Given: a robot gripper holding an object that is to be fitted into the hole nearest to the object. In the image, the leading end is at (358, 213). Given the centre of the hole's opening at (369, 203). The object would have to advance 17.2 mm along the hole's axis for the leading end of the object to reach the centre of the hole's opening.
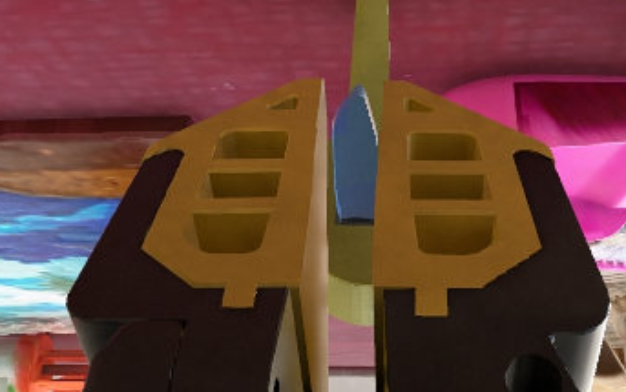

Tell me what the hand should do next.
Tilt the object's tail end 2° right and 25° closer to the camera, pivoting on its leading end. Shift the object 0.002 m right and 0.007 m farther from the camera. Then slide it straight in.
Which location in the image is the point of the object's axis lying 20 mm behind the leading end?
(356, 138)
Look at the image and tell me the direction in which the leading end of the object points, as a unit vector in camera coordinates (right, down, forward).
[0.03, 0.83, 0.55]
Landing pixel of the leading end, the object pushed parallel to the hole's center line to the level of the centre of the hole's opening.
(358, 237)
